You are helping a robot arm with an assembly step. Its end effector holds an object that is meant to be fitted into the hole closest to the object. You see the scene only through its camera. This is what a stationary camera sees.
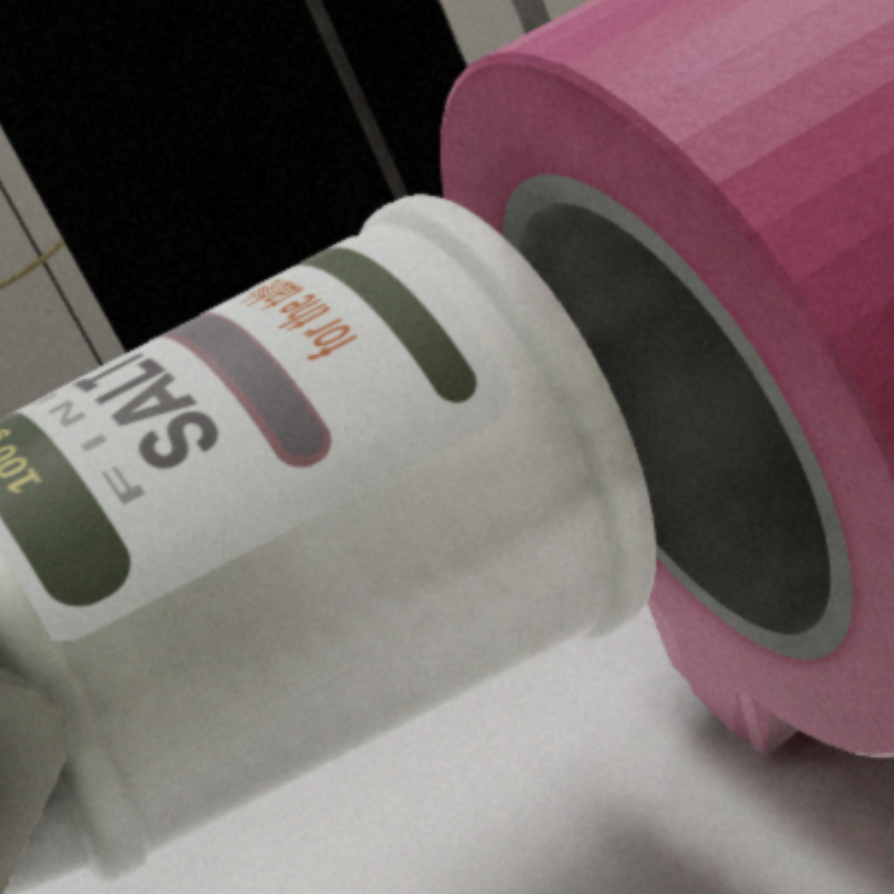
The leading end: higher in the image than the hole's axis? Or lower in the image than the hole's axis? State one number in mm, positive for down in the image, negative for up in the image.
-8.4
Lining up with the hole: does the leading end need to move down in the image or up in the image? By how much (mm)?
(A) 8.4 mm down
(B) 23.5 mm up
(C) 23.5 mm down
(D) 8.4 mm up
A
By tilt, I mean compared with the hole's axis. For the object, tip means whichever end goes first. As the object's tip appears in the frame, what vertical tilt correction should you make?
Tip tilted up
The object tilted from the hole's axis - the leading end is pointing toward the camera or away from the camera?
Away
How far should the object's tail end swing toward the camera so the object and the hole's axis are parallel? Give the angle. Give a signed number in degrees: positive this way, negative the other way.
-4
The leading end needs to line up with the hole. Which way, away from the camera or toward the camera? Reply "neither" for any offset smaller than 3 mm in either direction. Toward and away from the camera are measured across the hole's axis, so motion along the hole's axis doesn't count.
Toward
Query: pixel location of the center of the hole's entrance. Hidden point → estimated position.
(665, 424)
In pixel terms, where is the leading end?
(517, 411)
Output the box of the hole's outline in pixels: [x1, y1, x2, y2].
[519, 203, 829, 634]
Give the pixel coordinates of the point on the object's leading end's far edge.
(454, 455)
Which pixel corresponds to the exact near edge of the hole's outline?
(754, 376)
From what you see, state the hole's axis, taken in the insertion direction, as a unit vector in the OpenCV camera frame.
[0.79, -0.51, 0.35]
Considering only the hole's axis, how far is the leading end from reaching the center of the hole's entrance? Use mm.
8.8 mm
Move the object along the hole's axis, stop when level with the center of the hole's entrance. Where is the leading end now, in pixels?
(592, 364)
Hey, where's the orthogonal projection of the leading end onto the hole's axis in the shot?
(588, 474)
